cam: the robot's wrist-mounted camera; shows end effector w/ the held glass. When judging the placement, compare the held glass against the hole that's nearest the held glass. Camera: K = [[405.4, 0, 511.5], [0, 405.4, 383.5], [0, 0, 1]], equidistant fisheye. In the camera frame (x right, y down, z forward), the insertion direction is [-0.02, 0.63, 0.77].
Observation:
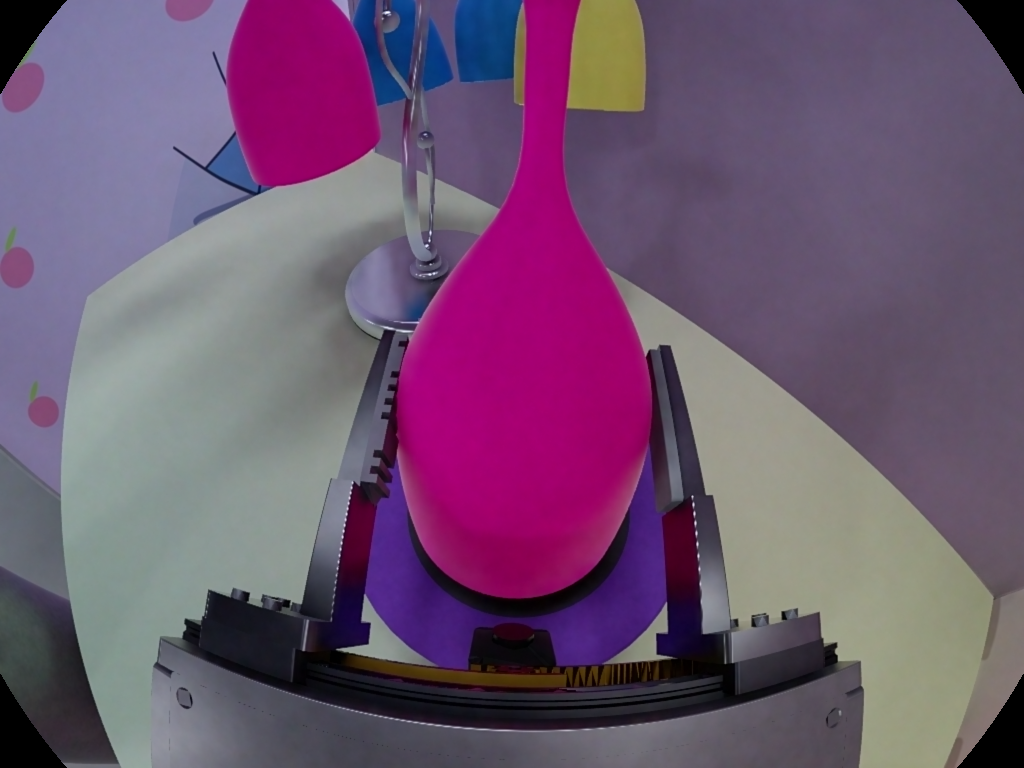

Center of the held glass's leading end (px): [515, 500]
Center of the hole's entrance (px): [519, 505]
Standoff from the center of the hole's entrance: 16.4 mm
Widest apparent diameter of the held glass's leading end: 204 px
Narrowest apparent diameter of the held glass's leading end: 174 px
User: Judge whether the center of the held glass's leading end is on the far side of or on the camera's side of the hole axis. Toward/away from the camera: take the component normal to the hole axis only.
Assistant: Camera's side
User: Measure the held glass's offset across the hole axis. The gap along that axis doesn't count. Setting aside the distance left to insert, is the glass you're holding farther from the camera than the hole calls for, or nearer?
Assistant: Nearer
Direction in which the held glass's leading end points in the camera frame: [-0.03, 0.72, 0.69]
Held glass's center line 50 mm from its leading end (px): [522, 416]
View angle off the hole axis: 22°
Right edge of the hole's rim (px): [614, 510]
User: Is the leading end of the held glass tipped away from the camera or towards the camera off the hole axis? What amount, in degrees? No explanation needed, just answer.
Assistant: Towards, 7°
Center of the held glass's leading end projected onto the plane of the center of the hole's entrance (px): [514, 514]
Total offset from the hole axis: 4.9 mm
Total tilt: 7°
